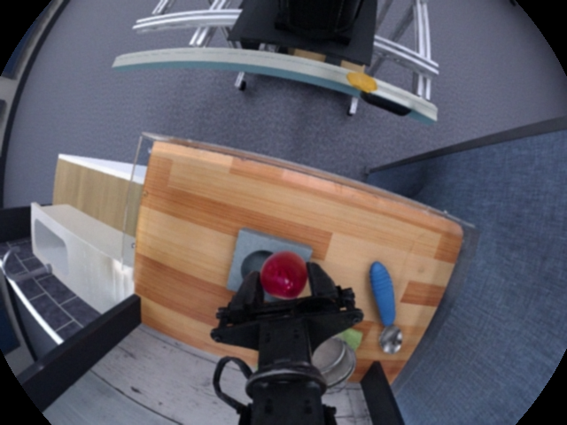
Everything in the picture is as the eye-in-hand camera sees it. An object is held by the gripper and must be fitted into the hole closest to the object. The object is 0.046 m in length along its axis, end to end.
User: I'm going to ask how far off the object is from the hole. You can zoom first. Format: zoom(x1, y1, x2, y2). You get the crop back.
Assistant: zoom(210, 190, 370, 350)
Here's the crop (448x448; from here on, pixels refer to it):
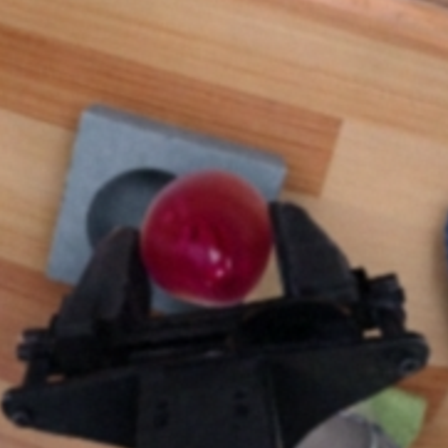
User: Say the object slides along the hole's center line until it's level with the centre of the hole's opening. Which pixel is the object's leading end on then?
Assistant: (209, 225)
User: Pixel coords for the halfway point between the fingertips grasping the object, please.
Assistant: (208, 241)
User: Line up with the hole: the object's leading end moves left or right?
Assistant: Left
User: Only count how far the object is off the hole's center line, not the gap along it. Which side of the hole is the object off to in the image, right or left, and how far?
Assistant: Right, 20.0 mm
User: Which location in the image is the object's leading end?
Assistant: (208, 231)
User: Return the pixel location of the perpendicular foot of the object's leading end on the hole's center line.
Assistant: (145, 234)
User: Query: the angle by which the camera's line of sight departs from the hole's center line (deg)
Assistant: 22°
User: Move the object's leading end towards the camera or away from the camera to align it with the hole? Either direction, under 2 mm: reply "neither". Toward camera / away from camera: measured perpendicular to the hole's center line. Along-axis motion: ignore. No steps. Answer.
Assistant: Away
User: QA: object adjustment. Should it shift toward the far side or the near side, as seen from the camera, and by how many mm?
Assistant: Far side, 6.7 mm
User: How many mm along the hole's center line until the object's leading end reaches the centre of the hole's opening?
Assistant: 5.5 mm
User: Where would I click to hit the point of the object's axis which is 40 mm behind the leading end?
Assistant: (204, 270)
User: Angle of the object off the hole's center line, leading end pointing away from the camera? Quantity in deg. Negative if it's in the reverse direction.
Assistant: +6
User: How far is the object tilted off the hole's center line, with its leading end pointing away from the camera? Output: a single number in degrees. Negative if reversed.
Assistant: +6
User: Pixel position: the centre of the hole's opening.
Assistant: (147, 228)
